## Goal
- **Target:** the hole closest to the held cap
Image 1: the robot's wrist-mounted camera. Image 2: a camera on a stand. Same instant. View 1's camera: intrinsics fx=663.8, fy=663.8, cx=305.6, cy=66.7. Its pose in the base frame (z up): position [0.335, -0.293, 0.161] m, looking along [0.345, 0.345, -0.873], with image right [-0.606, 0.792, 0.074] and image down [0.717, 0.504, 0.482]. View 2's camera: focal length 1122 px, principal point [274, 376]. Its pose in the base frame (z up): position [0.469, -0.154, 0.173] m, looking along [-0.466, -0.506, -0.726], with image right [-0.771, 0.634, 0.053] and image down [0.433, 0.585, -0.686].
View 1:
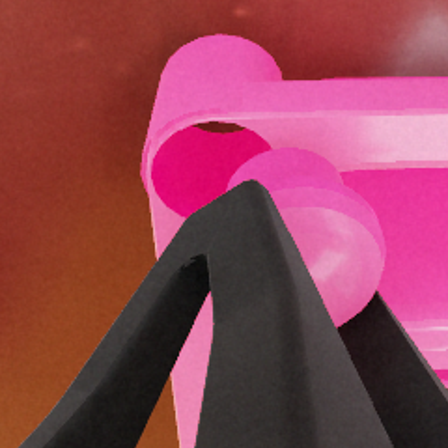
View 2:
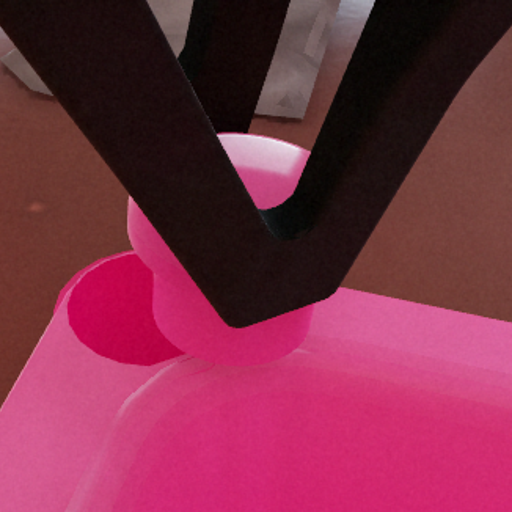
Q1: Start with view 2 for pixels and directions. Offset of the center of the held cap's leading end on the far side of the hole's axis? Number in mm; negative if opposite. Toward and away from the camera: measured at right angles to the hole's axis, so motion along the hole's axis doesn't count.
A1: -5.9
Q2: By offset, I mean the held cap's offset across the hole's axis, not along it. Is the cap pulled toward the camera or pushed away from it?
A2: pulled
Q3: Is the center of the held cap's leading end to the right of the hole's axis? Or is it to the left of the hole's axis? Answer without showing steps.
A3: right
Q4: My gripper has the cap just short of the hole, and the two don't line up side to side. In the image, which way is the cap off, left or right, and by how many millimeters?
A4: Right, 11.5 mm
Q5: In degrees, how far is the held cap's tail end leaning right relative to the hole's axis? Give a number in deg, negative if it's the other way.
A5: 4
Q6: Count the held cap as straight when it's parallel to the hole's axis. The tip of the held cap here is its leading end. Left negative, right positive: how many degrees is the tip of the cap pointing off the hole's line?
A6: -4°
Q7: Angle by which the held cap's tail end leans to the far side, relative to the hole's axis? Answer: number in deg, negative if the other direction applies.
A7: 2
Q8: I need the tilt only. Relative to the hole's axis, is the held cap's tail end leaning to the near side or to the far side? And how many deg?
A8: 2° to the far side
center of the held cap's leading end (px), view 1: [285, 198]
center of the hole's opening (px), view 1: [215, 174]
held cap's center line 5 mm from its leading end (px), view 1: [287, 215]
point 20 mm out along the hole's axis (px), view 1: [210, 252]
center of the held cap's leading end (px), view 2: [232, 310]
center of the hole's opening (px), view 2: [150, 306]
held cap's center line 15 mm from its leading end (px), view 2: [242, 223]
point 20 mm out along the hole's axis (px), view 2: [146, 195]
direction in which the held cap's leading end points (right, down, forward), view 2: [-0.12, 0.71, 0.69]
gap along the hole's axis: 4.7 mm
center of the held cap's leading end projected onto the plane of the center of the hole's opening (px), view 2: [231, 335]
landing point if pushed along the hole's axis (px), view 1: [284, 182]
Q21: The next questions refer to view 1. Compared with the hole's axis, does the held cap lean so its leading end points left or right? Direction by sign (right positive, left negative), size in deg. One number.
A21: -3
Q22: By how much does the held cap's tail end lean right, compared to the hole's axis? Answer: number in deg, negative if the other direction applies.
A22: 3
